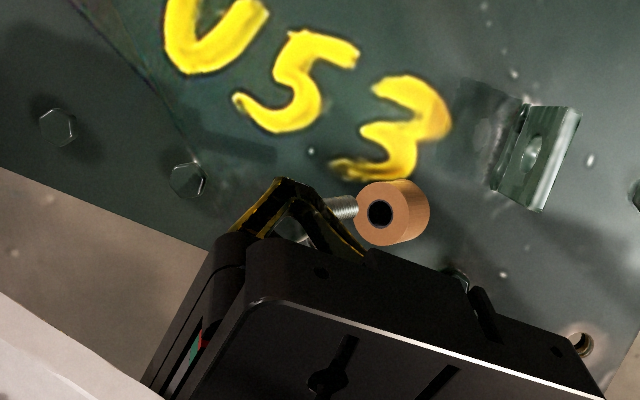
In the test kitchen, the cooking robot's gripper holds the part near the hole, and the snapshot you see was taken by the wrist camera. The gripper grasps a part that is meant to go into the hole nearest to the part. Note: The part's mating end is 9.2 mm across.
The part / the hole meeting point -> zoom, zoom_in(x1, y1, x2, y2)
zoom_in(310, 150, 410, 250)
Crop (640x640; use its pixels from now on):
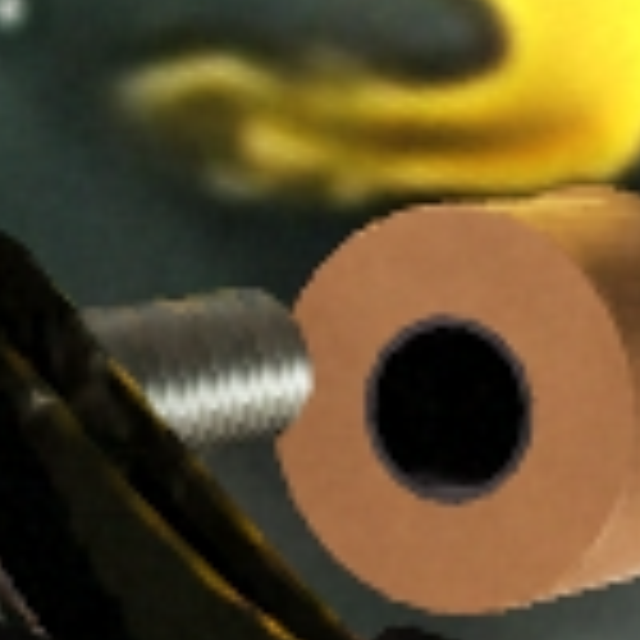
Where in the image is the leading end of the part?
(253, 364)
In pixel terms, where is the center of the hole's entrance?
(447, 409)
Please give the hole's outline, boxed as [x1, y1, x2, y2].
[373, 326, 523, 493]
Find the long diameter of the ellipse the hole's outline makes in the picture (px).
168
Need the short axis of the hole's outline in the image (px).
148
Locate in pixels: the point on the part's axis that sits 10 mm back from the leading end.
(153, 382)
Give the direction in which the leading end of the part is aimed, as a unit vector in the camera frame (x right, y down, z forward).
[0.62, -0.09, 0.78]
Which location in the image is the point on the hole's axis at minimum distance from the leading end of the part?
(238, 438)
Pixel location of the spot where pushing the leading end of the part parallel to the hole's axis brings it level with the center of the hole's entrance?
(461, 343)
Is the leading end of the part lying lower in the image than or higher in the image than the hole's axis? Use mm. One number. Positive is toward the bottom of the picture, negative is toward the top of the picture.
-4
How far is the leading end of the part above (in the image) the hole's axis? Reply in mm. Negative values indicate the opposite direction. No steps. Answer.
4
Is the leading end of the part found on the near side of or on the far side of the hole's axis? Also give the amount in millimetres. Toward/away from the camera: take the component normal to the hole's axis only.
2 mm to the near side
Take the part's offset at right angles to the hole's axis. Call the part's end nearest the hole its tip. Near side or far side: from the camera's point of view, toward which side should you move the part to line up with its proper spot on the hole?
Far side
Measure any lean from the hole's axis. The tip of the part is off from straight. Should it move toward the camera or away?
away
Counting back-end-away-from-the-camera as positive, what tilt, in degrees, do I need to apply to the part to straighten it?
-5 degrees
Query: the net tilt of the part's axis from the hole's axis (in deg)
6
